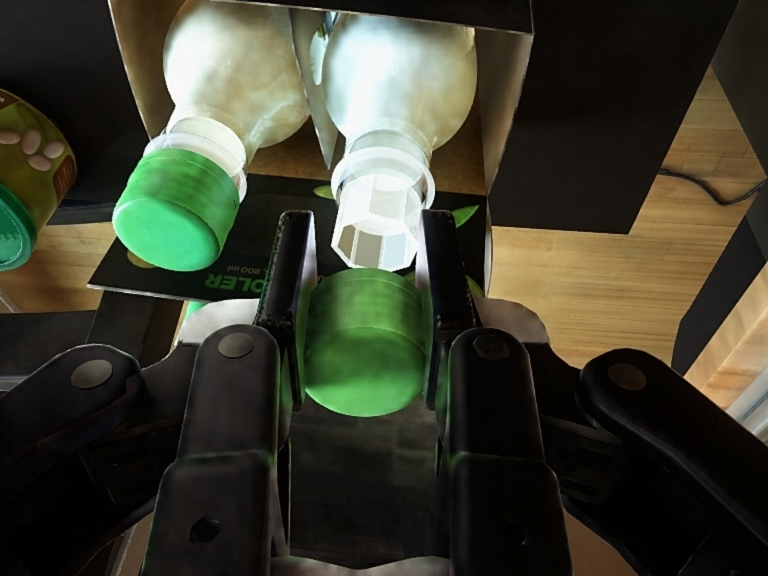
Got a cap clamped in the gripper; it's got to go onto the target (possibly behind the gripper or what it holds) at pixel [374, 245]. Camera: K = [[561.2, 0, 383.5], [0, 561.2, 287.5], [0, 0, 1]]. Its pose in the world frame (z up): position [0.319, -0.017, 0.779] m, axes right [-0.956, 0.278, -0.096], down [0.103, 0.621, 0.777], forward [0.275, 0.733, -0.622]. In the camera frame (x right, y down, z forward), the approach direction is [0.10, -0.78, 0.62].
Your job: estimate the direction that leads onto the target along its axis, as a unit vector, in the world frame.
[0.00, 0.00, -1.00]
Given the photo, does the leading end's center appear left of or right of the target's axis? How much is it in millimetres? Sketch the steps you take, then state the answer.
Leading end at [366, 315], target at [374, 245]
Gap along the axis ≈ 19.9 mm
Pushed straight on, it lands at [376, 247]
Its miss has a component of 1.3 px right
Scale that way ≈ 4.28 px/mm
Offset = 1.3 / 4.28 = 0.3 mm
Answer: Right, 0.3 mm
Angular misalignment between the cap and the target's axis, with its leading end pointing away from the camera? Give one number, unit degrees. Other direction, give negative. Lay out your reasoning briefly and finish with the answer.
Leading end at [366, 315]
10 mm back along its center line: [365, 349]
If it were straight, that would be at [360, 356]
The difference has a component of 5.8 px towards the camera
At about 2.65 px/mm, that's 5.8 / 2.65 = 2.2 mm
Its tail end leans asin(2.2 / 10) = 13° that way, so its leading end points away from the camera
Answer: 13
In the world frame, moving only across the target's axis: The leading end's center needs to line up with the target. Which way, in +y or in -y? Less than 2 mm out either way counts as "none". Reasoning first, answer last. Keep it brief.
Move right ≈ -0.3 mm, along [-0.92, 0.38, 0.00]
Move away from the camera ≈ -0.3 mm, along [0.38, 0.92, 0.00]
y: -0.3 × 0.38 + -0.3 × 0.92 = -0.4 mm
Answer: none
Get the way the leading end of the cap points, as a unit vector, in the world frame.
[0.16, 0.17, -0.97]
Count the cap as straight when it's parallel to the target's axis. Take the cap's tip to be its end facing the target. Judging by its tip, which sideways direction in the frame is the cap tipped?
Left
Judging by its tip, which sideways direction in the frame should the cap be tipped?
Right
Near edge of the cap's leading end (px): [372, 267]
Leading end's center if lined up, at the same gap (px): [364, 314]
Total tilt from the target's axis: 13°
